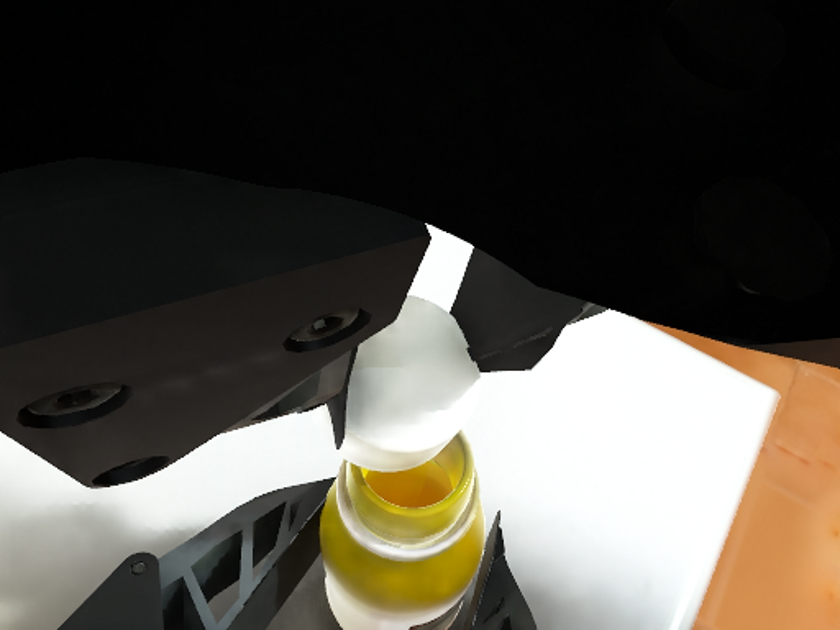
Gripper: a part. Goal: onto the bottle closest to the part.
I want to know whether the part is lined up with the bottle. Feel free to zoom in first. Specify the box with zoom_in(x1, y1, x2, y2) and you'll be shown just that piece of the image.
zoom_in(230, 270, 520, 560)
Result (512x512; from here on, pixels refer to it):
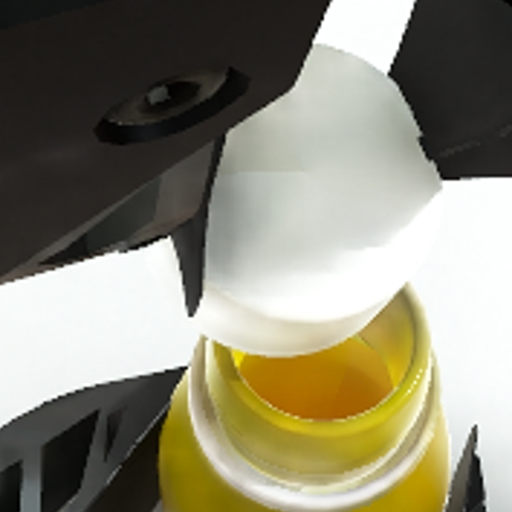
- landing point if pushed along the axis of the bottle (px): (274, 259)
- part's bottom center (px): (276, 220)
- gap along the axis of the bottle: 8.9 mm
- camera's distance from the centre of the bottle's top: 13.5 cm
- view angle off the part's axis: 20°
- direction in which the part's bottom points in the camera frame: [-0.20, 0.42, 0.89]
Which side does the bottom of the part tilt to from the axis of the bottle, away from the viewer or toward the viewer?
away
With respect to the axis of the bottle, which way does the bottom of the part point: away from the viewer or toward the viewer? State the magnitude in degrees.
away, 14°
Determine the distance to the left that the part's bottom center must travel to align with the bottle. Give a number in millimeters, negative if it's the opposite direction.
-5.6
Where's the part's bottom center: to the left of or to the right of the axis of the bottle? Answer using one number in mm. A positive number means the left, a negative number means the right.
5.6
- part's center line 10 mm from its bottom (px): (290, 191)
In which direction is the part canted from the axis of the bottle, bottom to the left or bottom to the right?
left
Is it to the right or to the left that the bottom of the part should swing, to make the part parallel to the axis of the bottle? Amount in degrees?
right, 8°
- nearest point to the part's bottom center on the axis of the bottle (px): (320, 287)
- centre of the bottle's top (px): (315, 325)
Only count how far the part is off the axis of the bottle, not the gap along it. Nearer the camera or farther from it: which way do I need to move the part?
Nearer the camera.
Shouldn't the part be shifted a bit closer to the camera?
Yes
